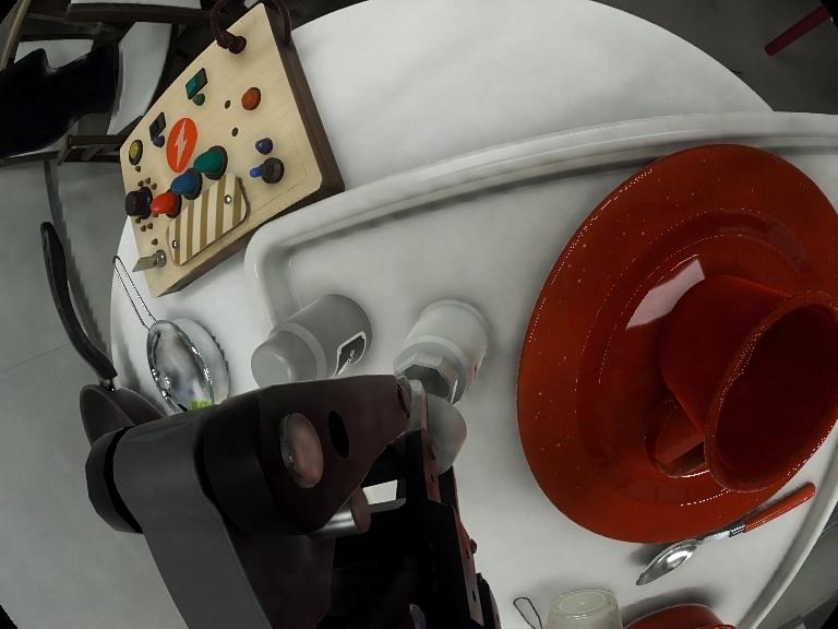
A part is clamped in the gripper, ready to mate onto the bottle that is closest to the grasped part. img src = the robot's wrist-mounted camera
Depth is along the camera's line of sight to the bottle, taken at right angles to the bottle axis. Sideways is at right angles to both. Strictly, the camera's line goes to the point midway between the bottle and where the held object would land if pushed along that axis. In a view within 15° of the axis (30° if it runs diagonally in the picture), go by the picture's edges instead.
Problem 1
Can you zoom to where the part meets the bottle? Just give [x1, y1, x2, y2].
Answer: [360, 340, 530, 510]
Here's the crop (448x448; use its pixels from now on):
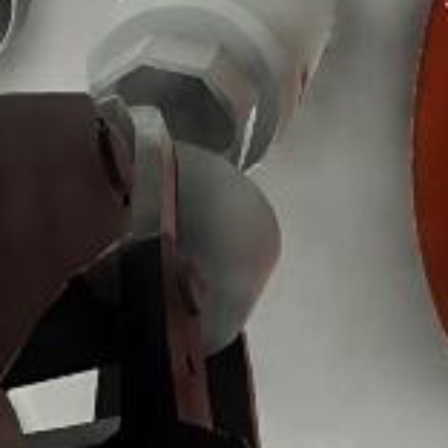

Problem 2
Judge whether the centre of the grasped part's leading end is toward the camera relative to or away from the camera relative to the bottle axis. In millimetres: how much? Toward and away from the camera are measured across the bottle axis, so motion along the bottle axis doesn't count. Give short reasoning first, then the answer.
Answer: Leading end at (172, 229), bottle at (162, 134)
Gap along the axis ≈ 9.6 mm
Pushed straight on, it lands at (188, 196)
Its miss has a component of 43.8 px away from the camera
Scale that way ≈ 5.45 px/mm
Offset = 43.8 / 5.45 = 8.0 mm
=> 8.0 mm away

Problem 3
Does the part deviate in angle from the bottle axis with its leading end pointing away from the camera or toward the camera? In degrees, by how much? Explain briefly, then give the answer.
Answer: If it were straight, the part would be seen about 37° from end-on
It's seen about 42° from end-on
Its back end leans 42 - 37 = 5° away from the camera, so its leading end points toward the camera
=> 5° toward
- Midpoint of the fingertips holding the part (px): (132, 238)
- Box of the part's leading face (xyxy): [70, 138, 280, 309]
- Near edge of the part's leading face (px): (214, 153)
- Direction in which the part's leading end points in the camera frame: [0.30, -0.35, 0.89]
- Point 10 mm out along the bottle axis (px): (143, 166)
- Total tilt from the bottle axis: 6°
